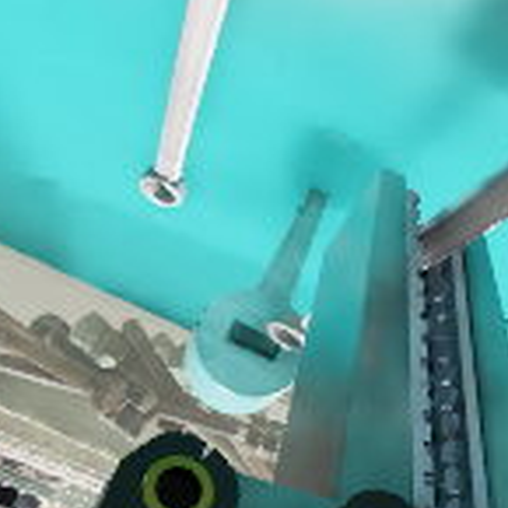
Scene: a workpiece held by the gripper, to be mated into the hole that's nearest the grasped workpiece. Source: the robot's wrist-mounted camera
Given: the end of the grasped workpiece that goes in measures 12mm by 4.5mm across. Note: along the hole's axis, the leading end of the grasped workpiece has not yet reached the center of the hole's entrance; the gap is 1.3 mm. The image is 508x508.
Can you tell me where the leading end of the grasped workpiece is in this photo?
(282, 337)
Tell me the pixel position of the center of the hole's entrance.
(254, 340)
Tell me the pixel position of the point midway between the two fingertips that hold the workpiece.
(399, 244)
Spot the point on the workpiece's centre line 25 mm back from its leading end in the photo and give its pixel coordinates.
(320, 310)
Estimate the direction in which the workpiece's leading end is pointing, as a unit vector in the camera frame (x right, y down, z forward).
[-0.41, 0.32, 0.85]
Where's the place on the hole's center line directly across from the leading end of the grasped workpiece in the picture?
(255, 339)
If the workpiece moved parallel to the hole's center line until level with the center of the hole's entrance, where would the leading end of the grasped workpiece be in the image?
(281, 338)
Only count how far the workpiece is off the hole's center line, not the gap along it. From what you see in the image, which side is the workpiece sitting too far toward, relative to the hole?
The right
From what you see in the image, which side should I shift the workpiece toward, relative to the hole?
The left
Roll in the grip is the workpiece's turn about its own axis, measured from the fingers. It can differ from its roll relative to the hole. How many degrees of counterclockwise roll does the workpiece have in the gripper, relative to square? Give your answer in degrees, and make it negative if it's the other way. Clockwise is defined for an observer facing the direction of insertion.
-18
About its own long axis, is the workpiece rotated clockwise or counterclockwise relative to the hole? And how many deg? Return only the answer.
11° clockwise
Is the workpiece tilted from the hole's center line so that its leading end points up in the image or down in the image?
Up
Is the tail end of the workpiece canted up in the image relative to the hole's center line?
No
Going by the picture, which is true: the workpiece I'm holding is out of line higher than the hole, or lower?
higher
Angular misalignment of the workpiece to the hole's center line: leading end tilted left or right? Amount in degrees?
4° left
